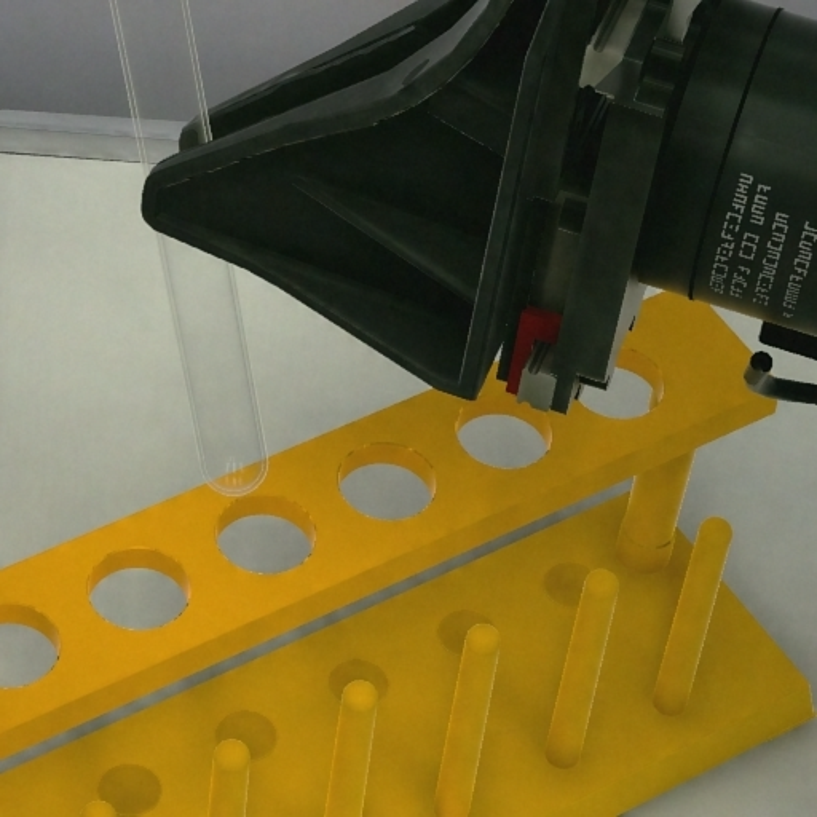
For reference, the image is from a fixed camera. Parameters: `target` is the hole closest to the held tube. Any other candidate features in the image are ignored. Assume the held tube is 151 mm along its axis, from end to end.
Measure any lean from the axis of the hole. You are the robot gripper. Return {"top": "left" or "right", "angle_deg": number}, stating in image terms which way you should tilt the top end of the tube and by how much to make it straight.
{"top": "right", "angle_deg": 12}
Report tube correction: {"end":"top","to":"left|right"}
{"end":"top","to":"right"}
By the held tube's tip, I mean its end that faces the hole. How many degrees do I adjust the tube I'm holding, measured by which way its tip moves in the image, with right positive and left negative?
-12°
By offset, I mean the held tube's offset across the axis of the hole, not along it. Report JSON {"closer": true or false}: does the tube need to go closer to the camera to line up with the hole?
{"closer": true}
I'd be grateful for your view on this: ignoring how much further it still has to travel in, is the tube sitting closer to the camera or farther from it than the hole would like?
farther
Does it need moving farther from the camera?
No.
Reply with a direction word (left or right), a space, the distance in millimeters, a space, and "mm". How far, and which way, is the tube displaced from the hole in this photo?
left 6.7 mm
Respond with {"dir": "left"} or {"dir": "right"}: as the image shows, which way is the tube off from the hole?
{"dir": "left"}
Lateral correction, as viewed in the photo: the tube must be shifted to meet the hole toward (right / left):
Right
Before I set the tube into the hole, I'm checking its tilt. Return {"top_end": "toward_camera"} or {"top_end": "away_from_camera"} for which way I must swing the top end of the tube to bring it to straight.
{"top_end": "toward_camera"}
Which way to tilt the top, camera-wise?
Toward the camera.
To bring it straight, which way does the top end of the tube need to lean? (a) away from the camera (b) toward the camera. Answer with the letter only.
b
